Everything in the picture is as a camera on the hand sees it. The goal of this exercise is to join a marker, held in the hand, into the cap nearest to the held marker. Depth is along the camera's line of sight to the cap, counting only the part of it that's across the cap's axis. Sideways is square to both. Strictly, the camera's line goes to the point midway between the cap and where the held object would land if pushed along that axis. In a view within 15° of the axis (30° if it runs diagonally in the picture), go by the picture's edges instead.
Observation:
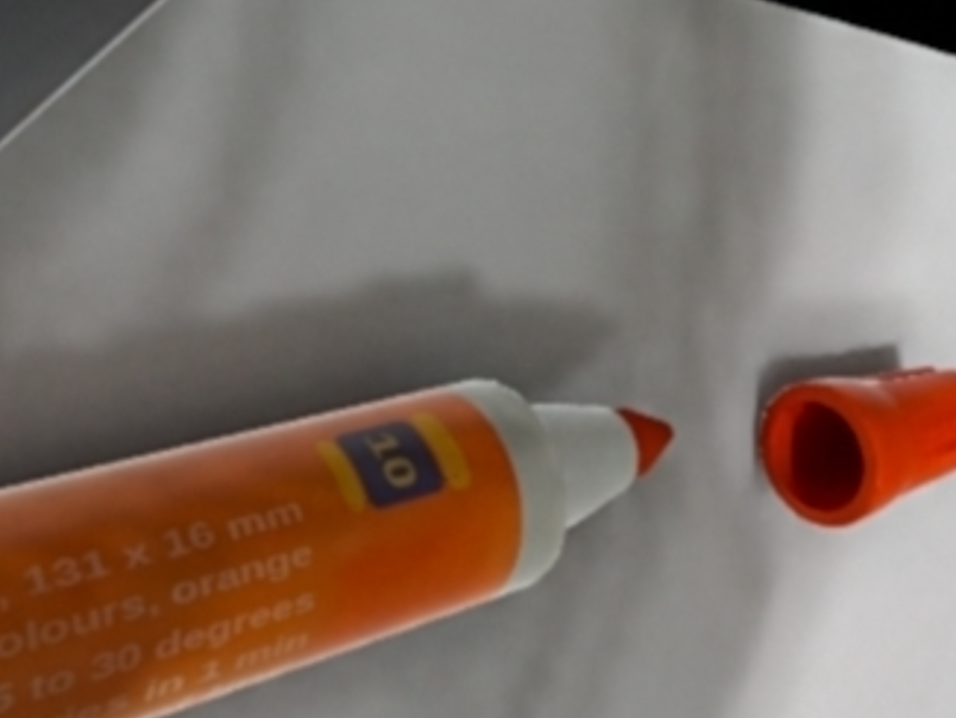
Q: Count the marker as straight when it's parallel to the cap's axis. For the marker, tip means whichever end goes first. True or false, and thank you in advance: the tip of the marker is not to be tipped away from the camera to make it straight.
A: False
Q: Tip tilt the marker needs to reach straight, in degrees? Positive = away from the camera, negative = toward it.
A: +3°
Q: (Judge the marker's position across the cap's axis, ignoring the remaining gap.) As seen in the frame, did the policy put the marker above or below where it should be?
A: Above
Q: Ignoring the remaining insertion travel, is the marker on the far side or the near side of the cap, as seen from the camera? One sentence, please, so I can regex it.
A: It is on the near side.
